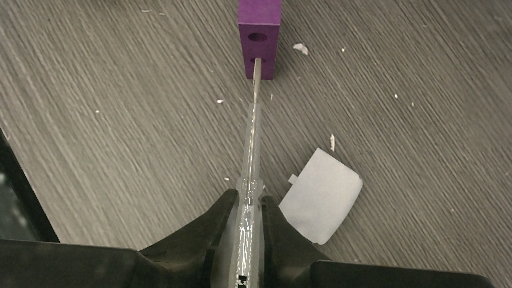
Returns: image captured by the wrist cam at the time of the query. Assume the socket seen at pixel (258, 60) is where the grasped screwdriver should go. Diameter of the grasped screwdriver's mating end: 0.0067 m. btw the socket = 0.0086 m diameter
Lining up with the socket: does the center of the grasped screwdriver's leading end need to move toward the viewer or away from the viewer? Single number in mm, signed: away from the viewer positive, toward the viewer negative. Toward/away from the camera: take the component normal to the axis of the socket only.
10

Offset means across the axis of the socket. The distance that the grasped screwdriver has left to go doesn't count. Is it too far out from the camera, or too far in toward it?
Too far in toward the camera, 10 mm.

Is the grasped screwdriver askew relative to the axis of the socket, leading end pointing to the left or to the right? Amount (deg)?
1.4° right

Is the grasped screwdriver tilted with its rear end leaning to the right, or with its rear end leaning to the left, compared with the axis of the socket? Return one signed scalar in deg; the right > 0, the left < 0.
-1.4
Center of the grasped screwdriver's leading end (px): (258, 58)
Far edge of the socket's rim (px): (258, 63)
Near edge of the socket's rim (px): (258, 57)
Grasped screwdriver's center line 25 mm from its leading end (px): (255, 108)
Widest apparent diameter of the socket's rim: 16 px
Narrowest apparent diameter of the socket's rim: 6 px
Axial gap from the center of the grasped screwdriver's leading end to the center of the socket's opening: 3 mm
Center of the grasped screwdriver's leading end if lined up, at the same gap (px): (257, 65)
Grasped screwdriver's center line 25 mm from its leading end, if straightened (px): (256, 108)
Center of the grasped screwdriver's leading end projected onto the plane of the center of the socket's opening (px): (258, 53)
